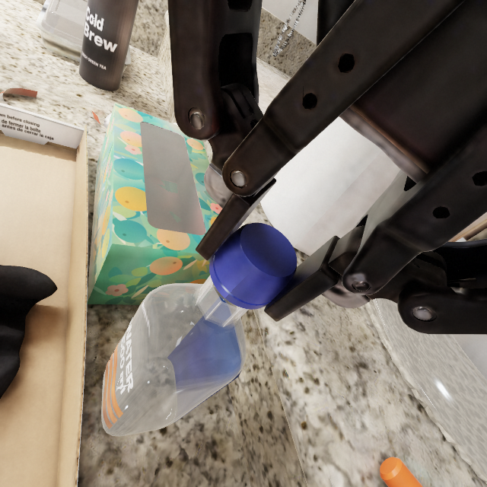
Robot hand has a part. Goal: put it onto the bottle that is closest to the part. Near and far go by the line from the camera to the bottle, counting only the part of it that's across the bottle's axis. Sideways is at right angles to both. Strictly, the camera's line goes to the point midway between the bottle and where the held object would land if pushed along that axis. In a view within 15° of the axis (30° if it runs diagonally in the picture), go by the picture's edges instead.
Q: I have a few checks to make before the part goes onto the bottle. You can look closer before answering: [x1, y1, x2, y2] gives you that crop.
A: [160, 210, 330, 380]
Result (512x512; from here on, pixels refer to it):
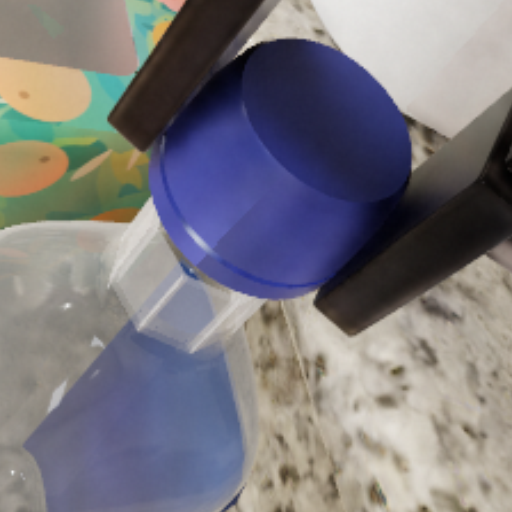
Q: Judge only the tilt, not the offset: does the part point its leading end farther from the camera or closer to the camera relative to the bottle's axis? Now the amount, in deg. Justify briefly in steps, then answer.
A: Leading end at [249, 199]
20 mm back along its center line: [322, 122]
If it were straight, that would be at [323, 113]
The difference has a component of 6.7 px closer to the camera
At about 4.63 px/mm, that's 6.7 / 4.63 = 1.4 mm
Its top leans asin(1.4 / 20) = 4° that way, so its leading end points farther from the camera
Answer: farther, 4°
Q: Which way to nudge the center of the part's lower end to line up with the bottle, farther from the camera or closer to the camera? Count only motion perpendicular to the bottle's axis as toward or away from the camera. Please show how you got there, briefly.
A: Leading end at [249, 199], bottle at [221, 233]
Gap along the axis ≈ 19.4 mm
Pushed straight on, it lands at [189, 268]
Its miss has a component of 47.0 px closer to the camera
Scale that way ≈ 4.66 px/mm
Offset = 47.0 / 4.66 = 10.1 mm
Answer: farther
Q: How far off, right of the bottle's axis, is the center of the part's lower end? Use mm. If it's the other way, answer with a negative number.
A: -0.3
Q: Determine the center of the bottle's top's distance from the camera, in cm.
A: 14.5 cm
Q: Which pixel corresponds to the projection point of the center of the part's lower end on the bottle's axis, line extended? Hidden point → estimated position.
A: [280, 166]
